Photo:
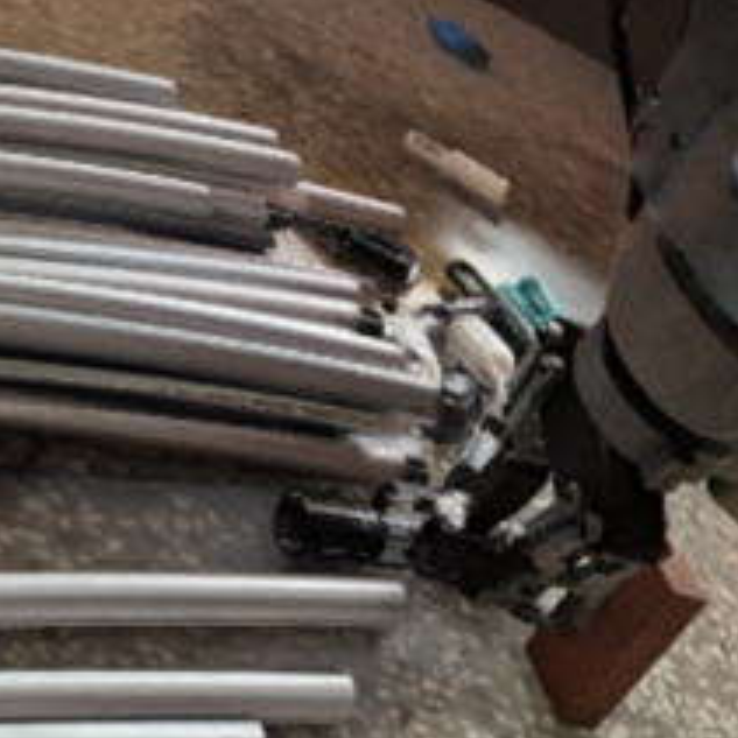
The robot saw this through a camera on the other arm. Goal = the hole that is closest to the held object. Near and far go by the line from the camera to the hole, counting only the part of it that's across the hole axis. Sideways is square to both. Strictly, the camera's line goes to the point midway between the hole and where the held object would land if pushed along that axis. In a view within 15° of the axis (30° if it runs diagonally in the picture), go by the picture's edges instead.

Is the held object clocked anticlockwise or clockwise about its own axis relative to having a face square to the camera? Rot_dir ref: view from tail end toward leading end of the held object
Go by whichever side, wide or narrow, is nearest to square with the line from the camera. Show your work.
Across its leading end, its midline runs from (565, 626) to (585, 585)
Square to the camera, that would run from (568, 629) to (581, 582)
So it's rolled about 17° clockwise
Answer: Clockwise
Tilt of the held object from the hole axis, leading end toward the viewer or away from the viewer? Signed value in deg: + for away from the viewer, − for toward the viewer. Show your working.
If it were straight, the held object would be seen about 44° from end-on
It's seen about 56° from end-on
Its tail end leans 56 - 44 = 12° away from the viewer, so its leading end points toward the viewer
Answer: -12
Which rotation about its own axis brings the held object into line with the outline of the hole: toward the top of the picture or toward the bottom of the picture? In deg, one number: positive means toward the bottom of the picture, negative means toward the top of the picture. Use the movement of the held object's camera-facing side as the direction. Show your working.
Across its leading end, its midline runs from (565, 626) to (585, 585)
Matched to the hole, that would run from (562, 622) to (587, 589)
So it's rolled about 18° toward the top of the picture
Answer: 18
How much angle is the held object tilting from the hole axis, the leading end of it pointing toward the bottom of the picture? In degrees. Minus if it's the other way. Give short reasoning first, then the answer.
Leading end at (575, 606)
50 mm back along its center line: (487, 568)
If it were straight, that would be at (498, 588)
The difference has a component of 17.4 px toward the top of the picture
At about 2.43 px/mm, that's 17.4 / 2.43 = 7.2 mm
Its tail end leans asin(7.2 / 50) = 8° that way, so its leading end points toward the bottom of the picture
Answer: 8
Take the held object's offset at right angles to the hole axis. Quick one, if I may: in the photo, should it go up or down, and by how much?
Up, 7.0 mm
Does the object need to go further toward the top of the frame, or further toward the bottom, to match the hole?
Further toward the top
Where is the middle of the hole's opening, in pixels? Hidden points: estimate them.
(595, 594)
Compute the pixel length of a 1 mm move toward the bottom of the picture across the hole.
2.3
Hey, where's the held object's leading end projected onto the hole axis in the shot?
(573, 588)
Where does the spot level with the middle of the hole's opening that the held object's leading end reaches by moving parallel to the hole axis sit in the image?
(597, 611)
